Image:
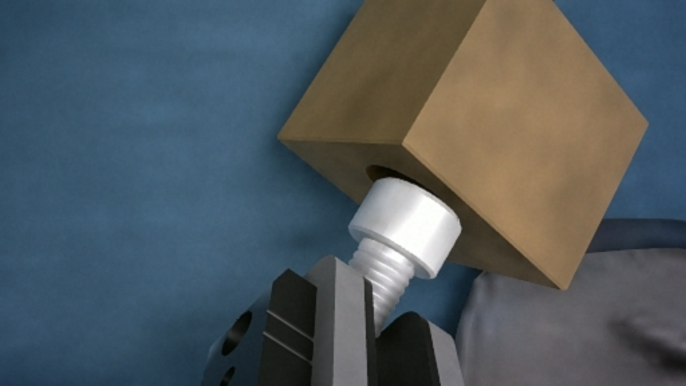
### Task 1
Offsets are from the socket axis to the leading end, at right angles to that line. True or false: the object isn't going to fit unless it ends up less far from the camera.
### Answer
False

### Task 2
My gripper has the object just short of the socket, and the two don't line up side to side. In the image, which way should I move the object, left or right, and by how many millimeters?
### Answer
Left, 2.7 mm

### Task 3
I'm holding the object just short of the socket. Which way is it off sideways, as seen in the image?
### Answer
Right.
